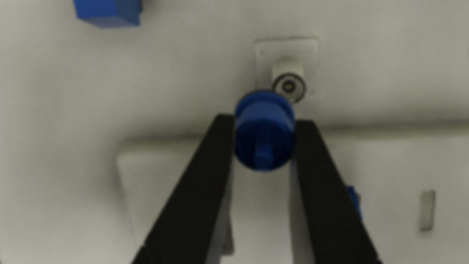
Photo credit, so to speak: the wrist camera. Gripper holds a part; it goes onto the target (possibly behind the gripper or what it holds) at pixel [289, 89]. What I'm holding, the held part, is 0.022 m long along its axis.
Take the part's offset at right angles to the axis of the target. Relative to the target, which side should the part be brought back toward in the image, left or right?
Right
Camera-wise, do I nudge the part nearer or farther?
nearer
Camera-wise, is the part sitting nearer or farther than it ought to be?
farther
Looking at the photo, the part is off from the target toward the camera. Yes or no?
No
